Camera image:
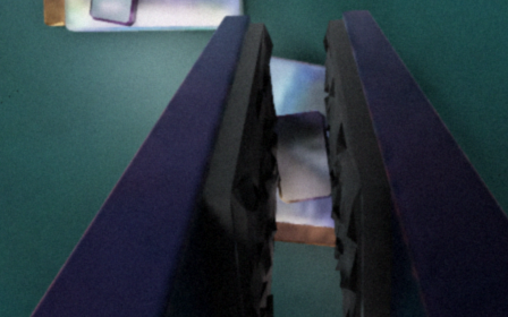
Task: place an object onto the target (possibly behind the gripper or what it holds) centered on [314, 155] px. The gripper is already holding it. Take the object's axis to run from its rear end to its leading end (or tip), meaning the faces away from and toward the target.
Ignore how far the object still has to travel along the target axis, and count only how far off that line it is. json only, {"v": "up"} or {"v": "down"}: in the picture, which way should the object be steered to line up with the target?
{"v": "down"}

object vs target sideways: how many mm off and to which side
2.2 mm, left
